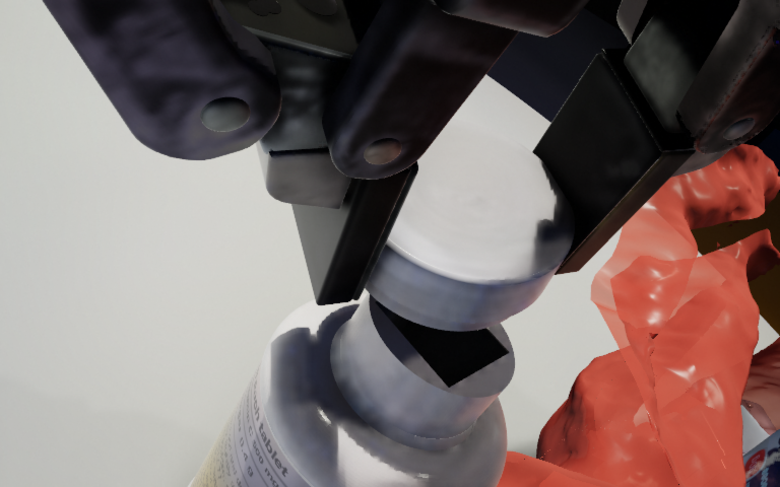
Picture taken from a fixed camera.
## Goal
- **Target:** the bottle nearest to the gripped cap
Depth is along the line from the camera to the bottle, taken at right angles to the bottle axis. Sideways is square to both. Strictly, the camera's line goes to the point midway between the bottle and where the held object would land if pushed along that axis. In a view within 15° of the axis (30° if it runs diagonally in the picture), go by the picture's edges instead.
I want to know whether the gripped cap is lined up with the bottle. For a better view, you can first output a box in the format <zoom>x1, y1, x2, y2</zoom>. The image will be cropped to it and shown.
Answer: <zoom>220, 147, 560, 487</zoom>
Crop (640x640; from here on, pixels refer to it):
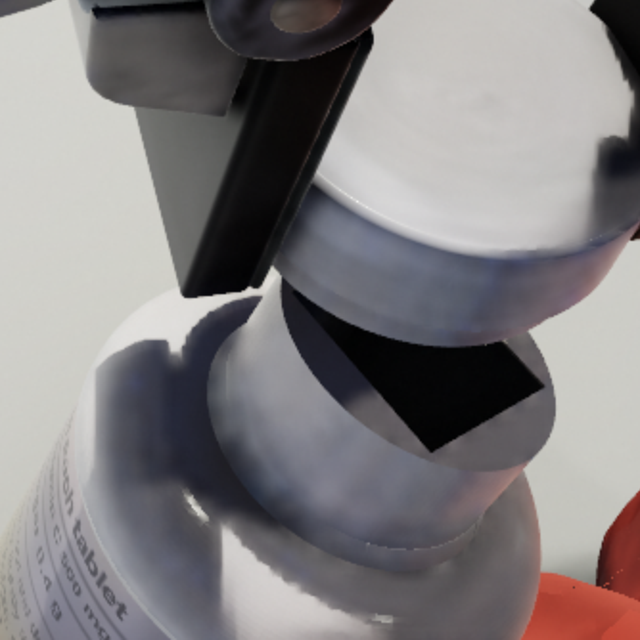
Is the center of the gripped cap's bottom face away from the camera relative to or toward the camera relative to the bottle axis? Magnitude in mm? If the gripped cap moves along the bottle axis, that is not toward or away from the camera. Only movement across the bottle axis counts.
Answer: away, 2.0 mm
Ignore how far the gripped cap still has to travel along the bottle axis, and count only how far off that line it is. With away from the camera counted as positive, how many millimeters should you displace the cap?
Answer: -2.0 mm
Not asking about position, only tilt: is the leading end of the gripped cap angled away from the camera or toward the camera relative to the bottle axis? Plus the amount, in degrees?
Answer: away, 15.4°
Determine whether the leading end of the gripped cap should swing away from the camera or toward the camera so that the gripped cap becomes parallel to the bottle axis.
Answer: toward
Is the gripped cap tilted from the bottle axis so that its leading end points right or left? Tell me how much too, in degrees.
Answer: right, 7.4°
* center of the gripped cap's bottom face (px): (413, 192)
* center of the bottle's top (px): (421, 340)
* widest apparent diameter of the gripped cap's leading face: 370 px
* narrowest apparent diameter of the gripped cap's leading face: 264 px
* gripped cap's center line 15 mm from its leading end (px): (459, 85)
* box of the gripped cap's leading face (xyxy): [233, 63, 588, 346]
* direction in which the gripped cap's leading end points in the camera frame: [-0.22, 0.65, 0.73]
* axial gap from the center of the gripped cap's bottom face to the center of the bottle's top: 12.4 mm
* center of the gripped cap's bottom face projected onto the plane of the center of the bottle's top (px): (354, 276)
